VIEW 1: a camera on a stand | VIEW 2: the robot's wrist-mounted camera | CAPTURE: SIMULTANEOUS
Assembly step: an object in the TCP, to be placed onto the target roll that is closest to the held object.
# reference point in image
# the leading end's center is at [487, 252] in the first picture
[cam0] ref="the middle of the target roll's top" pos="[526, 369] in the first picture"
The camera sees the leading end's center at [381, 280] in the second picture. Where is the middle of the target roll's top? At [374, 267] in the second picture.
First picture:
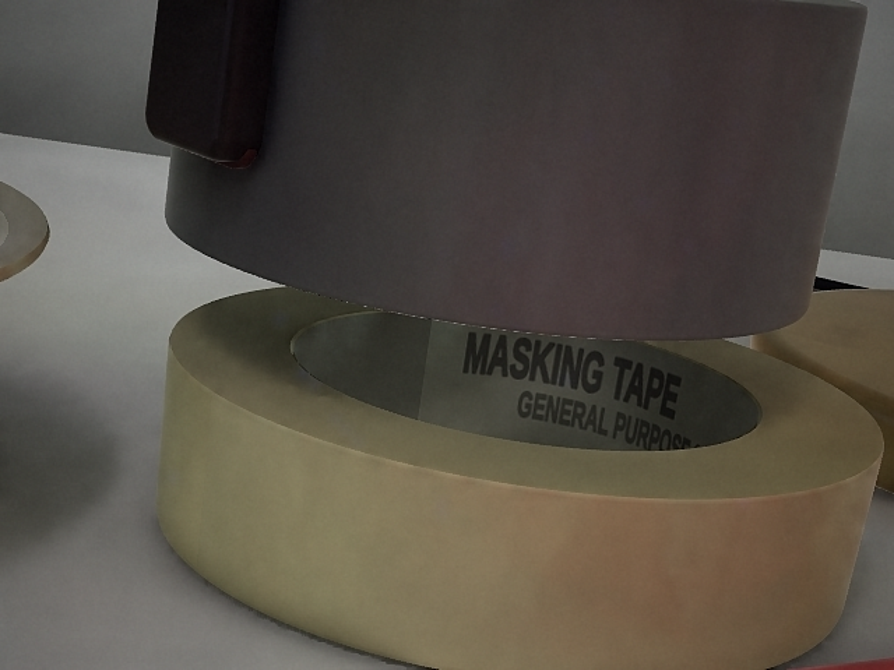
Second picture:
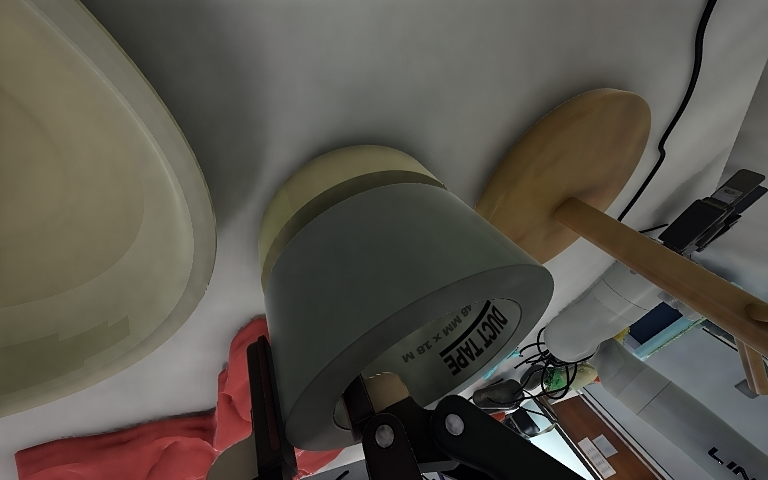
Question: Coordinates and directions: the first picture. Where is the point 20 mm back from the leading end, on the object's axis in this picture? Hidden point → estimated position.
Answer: [505, 129]
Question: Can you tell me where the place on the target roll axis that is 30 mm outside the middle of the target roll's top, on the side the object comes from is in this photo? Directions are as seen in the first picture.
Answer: [553, 186]
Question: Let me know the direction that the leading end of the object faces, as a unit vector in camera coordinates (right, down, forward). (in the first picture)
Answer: [-0.14, 0.96, 0.25]
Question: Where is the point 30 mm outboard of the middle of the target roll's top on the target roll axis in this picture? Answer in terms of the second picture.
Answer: [398, 309]
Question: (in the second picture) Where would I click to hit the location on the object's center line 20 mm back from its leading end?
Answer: [400, 313]
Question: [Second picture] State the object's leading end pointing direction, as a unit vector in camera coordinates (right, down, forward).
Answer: [-0.41, -0.60, 0.68]
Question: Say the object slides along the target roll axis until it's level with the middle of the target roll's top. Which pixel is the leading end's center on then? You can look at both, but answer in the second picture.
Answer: [368, 257]
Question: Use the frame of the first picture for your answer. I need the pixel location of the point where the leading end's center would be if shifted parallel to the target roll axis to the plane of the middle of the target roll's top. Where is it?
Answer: [473, 355]
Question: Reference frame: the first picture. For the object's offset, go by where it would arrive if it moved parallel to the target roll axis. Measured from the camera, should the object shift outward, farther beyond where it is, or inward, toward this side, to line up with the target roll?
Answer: Inward
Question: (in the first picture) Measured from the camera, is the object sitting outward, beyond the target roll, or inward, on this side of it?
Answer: Outward
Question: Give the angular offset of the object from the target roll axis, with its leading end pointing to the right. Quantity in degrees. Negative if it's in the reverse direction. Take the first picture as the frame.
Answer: -0.3
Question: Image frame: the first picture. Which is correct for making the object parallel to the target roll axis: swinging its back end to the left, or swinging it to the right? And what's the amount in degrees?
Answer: 0.3° left
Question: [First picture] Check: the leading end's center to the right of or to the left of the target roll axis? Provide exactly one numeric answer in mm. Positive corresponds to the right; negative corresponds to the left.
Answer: -8.8
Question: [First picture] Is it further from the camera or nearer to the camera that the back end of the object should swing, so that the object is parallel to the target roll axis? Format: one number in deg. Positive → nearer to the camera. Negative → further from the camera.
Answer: -0.1
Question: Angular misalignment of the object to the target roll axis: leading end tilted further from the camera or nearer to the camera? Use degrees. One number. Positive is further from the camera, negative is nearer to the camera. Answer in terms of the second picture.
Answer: -0.3
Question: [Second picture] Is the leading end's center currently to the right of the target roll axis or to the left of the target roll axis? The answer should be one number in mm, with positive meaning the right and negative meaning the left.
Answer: -0.3
